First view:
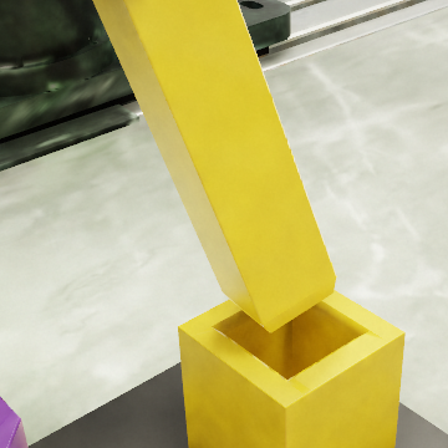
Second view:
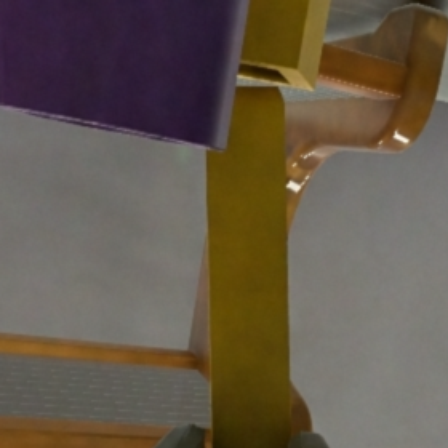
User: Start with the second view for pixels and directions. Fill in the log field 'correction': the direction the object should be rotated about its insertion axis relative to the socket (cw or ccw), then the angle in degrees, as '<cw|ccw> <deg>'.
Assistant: ccw 11.1
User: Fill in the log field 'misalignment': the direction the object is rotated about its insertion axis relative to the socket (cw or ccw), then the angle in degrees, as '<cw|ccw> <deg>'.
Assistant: cw 11.1
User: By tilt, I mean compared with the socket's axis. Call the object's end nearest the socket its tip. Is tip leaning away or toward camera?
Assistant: away
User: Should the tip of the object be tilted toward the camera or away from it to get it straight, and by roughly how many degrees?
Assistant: Toward the camera, 14.9°
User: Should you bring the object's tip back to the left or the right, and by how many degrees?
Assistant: The right, 10.0°
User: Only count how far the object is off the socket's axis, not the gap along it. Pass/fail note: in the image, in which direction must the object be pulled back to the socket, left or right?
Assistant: Left
